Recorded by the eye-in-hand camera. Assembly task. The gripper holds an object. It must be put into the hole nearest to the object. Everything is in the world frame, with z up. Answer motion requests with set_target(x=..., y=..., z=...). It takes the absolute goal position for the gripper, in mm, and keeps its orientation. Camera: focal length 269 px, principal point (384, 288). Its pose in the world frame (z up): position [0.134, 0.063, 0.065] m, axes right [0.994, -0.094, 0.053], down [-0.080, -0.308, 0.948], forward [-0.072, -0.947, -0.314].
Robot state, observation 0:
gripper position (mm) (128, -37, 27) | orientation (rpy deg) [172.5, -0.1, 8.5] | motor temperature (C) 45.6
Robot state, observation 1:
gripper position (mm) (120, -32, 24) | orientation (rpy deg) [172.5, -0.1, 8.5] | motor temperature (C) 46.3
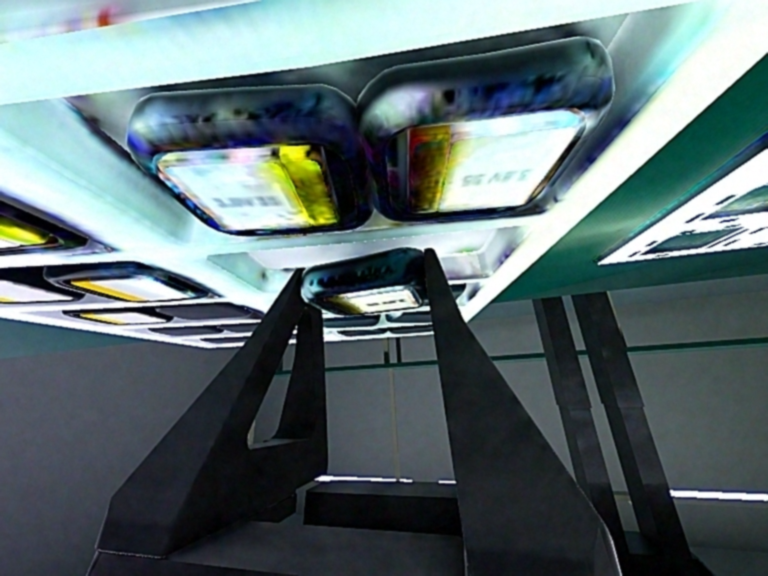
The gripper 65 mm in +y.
set_target(x=120, y=33, z=24)
